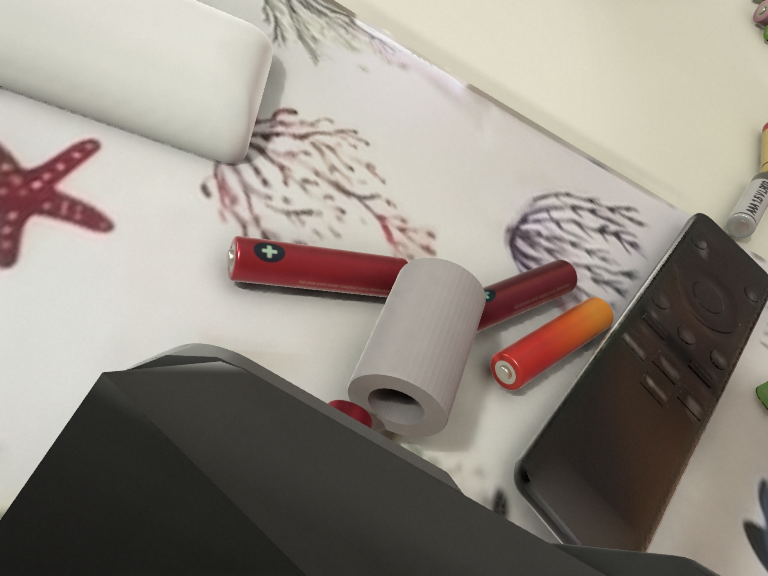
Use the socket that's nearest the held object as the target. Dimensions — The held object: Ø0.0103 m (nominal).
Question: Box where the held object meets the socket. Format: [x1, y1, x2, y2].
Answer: [270, 300, 470, 500]
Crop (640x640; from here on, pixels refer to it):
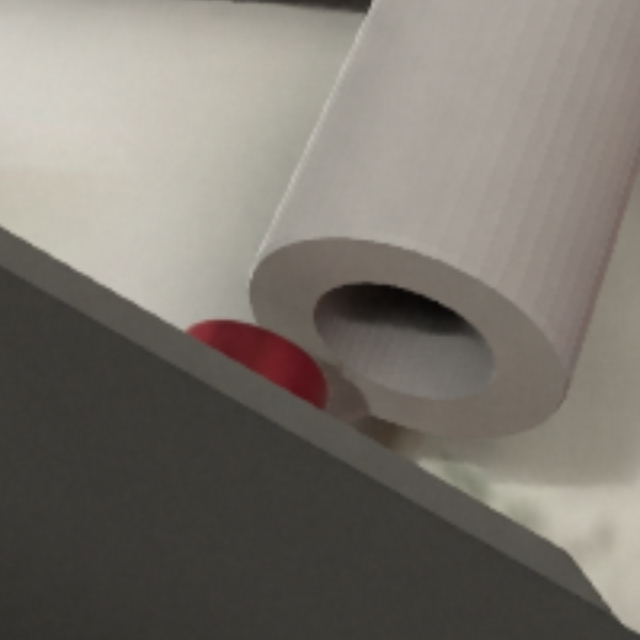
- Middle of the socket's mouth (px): (403, 342)
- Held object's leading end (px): (262, 348)
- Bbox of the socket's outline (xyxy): [313, 282, 496, 398]
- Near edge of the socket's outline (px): (425, 295)
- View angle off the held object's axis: 62°
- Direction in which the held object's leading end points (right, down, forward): [0.32, -0.71, 0.62]
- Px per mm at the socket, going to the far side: 8.4
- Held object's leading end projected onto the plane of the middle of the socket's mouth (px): (275, 319)
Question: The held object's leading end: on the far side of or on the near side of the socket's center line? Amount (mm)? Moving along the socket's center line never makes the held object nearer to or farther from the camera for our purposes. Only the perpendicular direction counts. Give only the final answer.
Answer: Far side, 3.6 mm
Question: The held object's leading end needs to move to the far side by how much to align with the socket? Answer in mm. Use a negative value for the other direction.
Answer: -3.6
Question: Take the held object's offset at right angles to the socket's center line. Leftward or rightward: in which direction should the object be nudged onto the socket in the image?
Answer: Rightward
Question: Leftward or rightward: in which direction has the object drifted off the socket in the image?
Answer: Leftward
